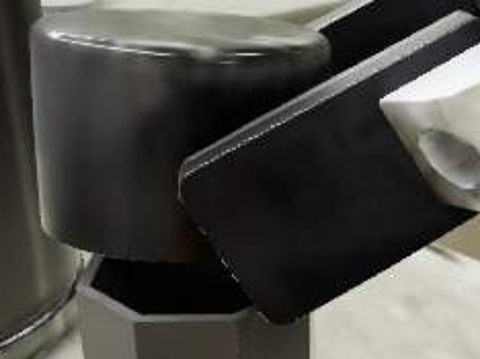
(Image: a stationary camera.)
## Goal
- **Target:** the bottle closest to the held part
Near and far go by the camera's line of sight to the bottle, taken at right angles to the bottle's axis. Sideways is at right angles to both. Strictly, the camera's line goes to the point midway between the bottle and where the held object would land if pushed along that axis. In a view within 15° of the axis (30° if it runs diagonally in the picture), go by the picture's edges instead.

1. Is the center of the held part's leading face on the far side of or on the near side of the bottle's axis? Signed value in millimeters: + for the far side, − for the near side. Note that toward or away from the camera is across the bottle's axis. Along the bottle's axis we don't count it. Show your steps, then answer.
Bottom at [193, 219], bottle at [201, 266]
Gap along the axis ≈ 4.9 mm
Pushed straight on, it lands at [196, 254]
Its miss has a component of 13.1 px to the far side
Scale that way ≈ 3.61 px/mm
Offset = 13.1 / 3.61 = 3.6 mm
Answer: 3.6
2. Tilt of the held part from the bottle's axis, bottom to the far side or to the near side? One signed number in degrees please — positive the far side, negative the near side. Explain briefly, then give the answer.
If it were straight, the held part would be seen about 65° from end-on
It's seen about 72° from end-on
Its back end leans 72 - 65 = 7° to the far side, so its bottom points to the near side
Answer: -7
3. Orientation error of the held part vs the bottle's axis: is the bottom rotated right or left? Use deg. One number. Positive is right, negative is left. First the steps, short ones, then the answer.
Bottom at [193, 219]
20 mm back along its center line: [190, 63]
If it were straight, that would be at [183, 68]
The difference has a component of 7.1 px right
At about 9.03 px/mm, that's 7.1 / 9.03 = 0.8 mm
Its back end leans asin(0.8 / 20) = 2° that way, so its bottom points left
Answer: -2
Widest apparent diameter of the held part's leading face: 290 px
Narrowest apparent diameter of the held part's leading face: 82 px
